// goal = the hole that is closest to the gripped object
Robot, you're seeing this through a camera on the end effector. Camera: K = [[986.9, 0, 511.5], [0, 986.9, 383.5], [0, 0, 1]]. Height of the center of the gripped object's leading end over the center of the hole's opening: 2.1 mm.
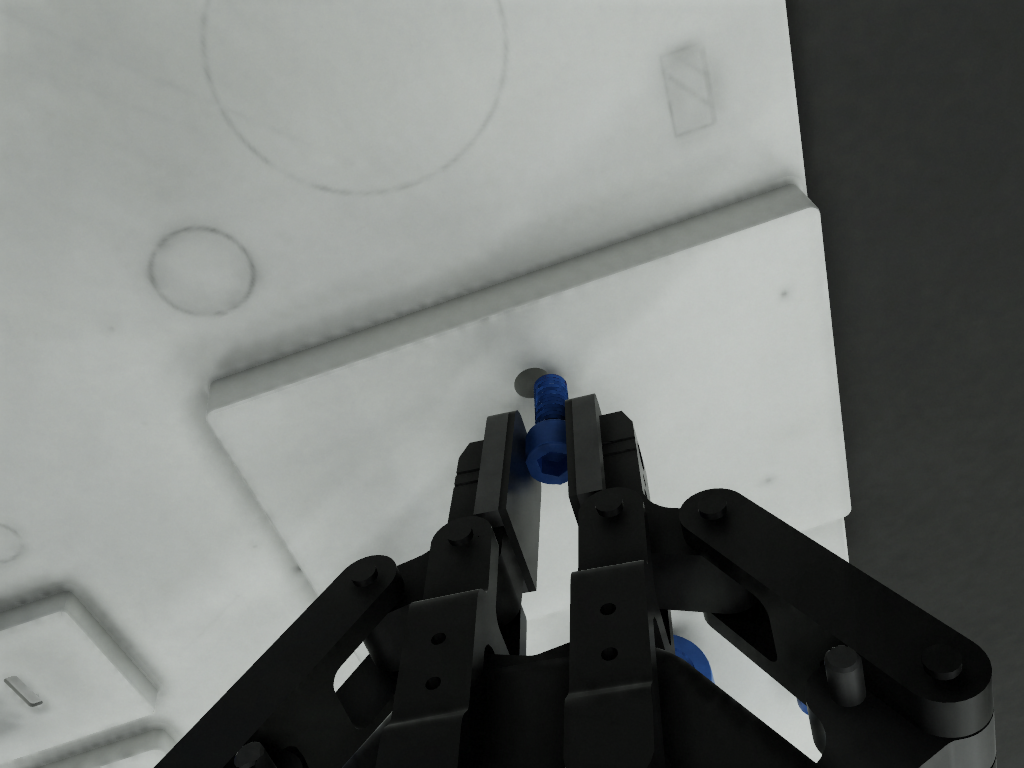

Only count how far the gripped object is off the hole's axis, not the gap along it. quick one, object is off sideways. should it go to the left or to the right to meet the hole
to the left
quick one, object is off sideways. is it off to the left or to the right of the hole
to the right
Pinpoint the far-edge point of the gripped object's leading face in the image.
(554, 398)
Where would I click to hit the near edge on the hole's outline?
(527, 369)
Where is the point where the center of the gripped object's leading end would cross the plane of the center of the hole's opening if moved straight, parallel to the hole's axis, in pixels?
(548, 380)
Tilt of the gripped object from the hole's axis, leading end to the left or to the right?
Right
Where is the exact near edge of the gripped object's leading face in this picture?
(546, 372)
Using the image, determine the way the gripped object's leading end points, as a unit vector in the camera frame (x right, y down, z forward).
[-0.01, -0.61, 0.80]
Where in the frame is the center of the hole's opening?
(532, 383)
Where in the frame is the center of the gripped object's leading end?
(550, 385)
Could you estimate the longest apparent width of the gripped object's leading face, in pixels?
34 px
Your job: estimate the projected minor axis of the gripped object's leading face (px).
26 px
